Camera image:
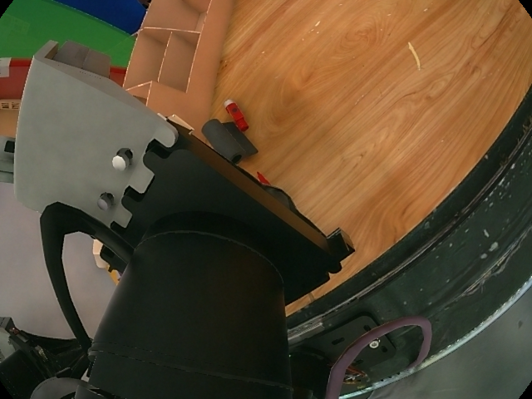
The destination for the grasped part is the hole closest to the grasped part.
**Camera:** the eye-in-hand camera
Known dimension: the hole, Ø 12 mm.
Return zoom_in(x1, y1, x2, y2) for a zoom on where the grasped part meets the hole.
zoom_in(200, 110, 300, 210)
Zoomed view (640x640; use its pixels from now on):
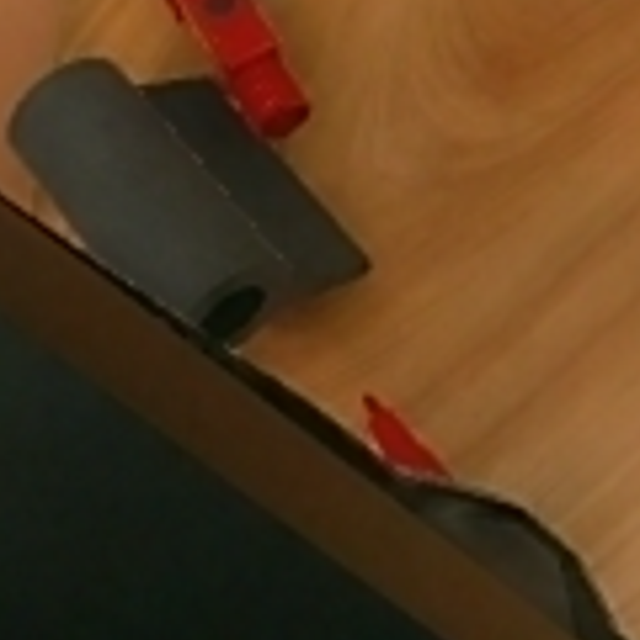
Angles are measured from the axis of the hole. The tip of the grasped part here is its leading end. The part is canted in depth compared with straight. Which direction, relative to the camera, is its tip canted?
Away from the camera
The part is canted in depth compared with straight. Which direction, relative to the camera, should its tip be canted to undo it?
Toward the camera
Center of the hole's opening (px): [231, 314]
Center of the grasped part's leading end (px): [365, 394]
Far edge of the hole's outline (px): [242, 327]
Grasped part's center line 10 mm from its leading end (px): [398, 444]
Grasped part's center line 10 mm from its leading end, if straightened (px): [408, 446]
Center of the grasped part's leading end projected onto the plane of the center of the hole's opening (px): [269, 278]
